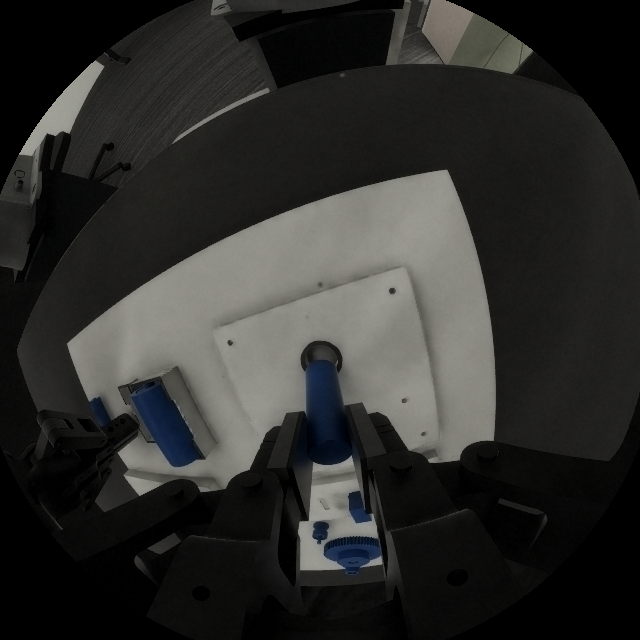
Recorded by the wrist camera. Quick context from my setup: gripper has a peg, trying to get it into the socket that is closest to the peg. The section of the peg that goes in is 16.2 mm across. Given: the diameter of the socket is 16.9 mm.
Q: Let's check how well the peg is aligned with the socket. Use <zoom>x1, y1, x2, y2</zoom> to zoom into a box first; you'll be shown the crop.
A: <zoom>210, 330, 370, 490</zoom>
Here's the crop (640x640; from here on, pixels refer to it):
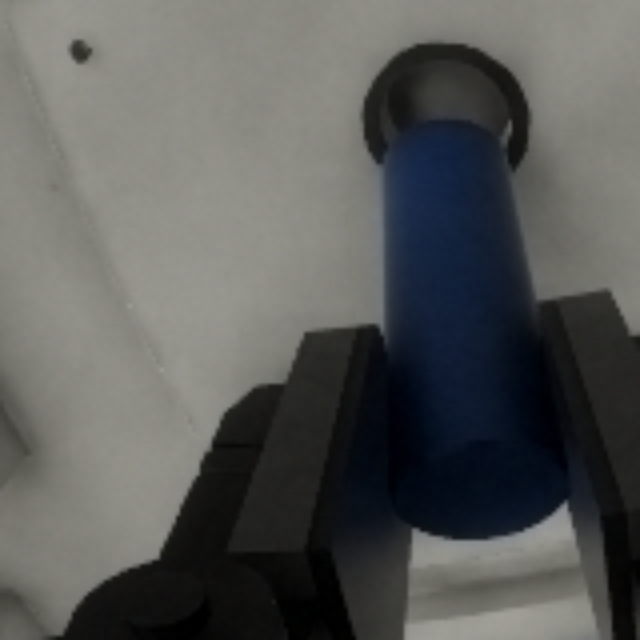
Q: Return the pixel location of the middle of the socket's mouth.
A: (444, 123)
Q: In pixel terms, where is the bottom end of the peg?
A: (444, 169)
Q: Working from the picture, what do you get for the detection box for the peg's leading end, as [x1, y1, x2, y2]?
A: [381, 116, 508, 217]
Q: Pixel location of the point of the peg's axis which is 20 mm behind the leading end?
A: (457, 276)
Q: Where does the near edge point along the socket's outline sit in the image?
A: (458, 61)
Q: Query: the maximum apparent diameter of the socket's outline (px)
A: 132
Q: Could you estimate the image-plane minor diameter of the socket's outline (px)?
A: 122
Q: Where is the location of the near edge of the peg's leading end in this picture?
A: (459, 116)
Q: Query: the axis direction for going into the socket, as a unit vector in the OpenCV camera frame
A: [0.09, -0.18, 0.98]
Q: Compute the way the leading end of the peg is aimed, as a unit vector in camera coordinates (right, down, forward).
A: [-0.06, -0.41, 0.91]
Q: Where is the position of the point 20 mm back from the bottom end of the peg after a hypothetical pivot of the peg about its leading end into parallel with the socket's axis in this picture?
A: (429, 241)
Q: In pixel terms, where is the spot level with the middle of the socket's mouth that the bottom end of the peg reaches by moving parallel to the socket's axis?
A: (447, 156)
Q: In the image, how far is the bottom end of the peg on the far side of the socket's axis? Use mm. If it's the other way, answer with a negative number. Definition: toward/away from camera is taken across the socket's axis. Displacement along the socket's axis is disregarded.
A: 4
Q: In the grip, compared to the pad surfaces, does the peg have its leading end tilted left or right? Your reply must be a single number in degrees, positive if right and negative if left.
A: 0
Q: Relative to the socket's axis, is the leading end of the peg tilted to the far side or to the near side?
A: near side
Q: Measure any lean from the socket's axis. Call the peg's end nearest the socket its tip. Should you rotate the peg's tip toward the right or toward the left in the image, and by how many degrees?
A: Toward the right, 11°
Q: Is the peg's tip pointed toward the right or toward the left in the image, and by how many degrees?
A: Toward the left, 11°
